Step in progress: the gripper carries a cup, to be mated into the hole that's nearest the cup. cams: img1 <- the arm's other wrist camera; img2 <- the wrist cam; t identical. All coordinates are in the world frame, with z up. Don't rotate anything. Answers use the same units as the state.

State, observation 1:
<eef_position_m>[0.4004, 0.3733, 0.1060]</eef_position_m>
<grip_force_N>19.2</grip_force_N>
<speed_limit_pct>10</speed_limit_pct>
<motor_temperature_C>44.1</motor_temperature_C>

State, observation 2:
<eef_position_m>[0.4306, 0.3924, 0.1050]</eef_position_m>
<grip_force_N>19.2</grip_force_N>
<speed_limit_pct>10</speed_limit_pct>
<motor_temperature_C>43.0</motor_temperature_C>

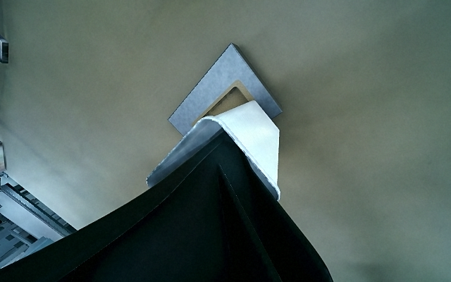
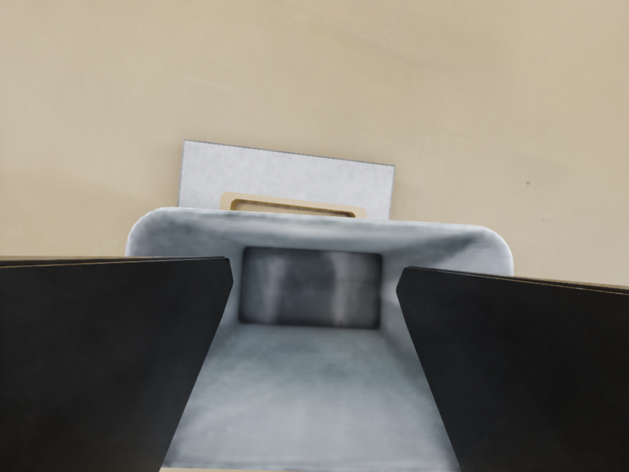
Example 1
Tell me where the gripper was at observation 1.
[0.4004, 0.3733, 0.1060]
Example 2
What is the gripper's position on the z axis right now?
0.1050
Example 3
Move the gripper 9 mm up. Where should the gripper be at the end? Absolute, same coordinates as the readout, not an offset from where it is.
[0.4306, 0.3924, 0.1140]
